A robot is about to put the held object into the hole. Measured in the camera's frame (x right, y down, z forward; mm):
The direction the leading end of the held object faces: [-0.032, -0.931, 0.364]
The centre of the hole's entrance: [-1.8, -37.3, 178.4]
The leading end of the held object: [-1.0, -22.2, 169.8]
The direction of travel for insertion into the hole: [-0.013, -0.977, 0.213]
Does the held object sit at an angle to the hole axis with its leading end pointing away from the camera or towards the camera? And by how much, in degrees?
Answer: 9 degrees away
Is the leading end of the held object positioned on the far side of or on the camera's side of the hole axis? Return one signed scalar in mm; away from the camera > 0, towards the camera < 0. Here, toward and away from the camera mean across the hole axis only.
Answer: -5.2
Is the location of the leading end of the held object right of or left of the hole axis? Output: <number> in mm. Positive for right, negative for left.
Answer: +0.6
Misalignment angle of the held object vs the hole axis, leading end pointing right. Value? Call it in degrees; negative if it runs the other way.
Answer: -1
